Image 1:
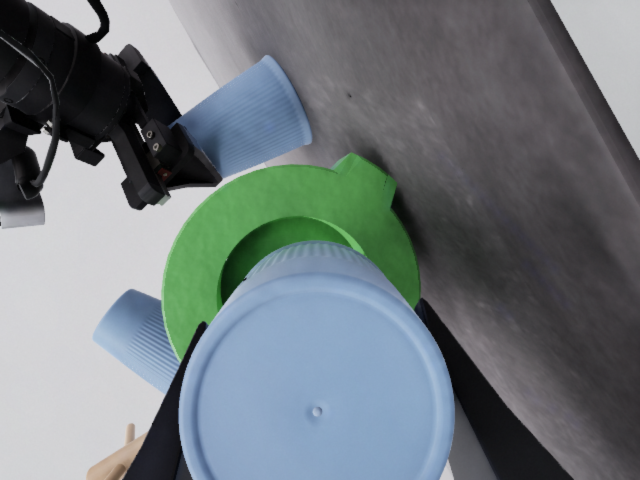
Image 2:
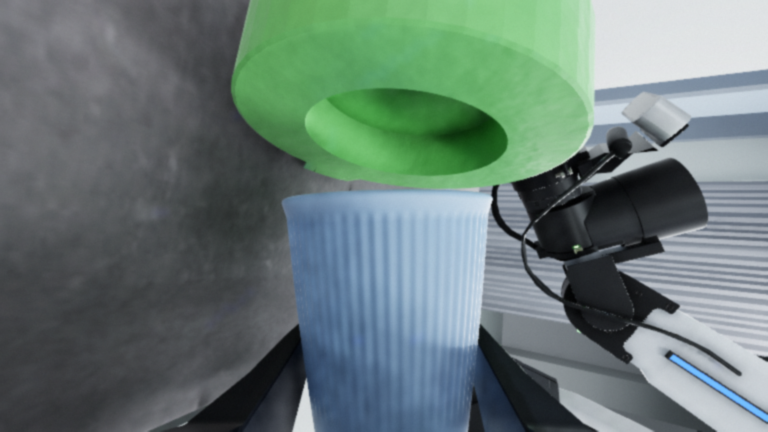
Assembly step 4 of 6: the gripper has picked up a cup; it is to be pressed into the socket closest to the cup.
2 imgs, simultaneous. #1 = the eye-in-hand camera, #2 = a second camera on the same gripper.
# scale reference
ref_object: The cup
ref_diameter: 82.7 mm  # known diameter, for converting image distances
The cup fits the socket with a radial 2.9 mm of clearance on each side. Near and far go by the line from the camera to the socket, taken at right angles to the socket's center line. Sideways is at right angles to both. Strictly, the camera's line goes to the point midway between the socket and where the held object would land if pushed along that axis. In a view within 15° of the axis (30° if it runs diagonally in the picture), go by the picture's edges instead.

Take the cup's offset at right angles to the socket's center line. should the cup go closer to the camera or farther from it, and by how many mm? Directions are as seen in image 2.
farther from the camera, 8.8 mm

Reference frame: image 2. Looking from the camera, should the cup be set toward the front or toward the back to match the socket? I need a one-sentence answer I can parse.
It should be set toward the back.

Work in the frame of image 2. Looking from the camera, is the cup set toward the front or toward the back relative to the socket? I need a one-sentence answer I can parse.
It is set toward the front.

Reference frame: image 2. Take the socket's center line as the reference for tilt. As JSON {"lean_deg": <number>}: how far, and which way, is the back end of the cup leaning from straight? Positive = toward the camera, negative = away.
{"lean_deg": -9}

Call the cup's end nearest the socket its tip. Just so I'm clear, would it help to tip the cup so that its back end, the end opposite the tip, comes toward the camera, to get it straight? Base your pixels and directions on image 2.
Yes

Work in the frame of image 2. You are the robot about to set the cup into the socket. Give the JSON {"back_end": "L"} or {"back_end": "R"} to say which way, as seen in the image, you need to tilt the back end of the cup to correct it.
{"back_end": "L"}

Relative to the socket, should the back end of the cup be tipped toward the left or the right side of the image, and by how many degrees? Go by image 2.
Toward the left side, 8 degrees

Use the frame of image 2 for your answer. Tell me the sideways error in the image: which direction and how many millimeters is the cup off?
Left, 4.2 mm
